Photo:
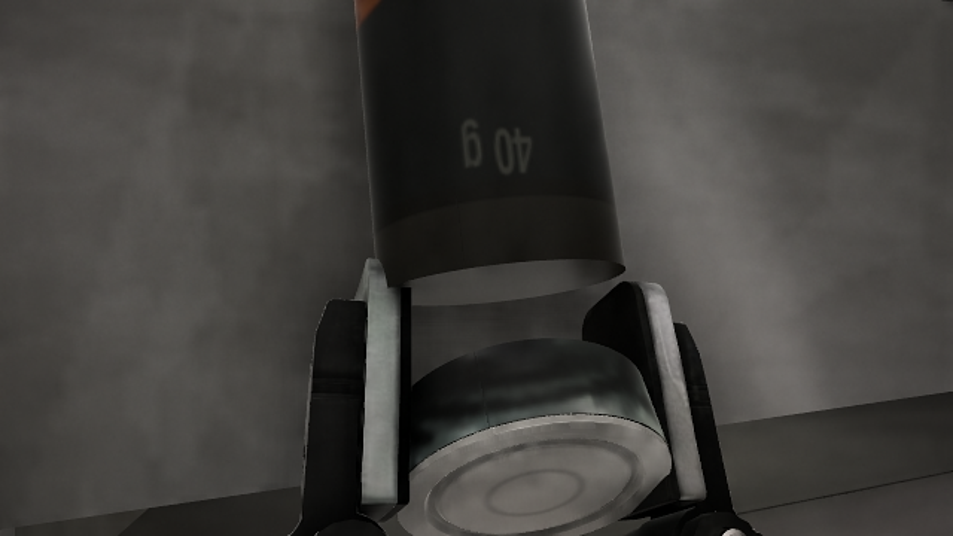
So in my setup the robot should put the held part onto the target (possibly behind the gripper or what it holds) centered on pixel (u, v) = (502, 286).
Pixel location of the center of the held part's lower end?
(518, 417)

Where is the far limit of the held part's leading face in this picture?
(530, 472)

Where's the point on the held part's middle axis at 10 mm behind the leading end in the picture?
(531, 476)

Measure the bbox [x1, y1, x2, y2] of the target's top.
[378, 259, 626, 305]

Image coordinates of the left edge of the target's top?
(380, 300)

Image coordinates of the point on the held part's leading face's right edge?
(643, 394)

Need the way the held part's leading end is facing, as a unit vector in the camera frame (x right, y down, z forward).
[-0.14, -0.72, 0.68]

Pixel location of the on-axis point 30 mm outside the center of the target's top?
(523, 475)

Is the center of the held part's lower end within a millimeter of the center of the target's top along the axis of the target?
no

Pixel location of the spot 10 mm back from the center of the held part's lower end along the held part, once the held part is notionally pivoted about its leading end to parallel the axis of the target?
(526, 482)

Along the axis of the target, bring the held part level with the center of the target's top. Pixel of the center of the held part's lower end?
(503, 285)

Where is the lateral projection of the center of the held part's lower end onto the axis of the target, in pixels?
(517, 417)

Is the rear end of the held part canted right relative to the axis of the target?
yes

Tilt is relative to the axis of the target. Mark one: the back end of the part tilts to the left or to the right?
right

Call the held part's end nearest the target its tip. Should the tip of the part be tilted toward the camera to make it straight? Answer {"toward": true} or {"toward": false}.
{"toward": true}

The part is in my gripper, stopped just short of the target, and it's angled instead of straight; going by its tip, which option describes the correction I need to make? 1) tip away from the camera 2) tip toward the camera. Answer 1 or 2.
2
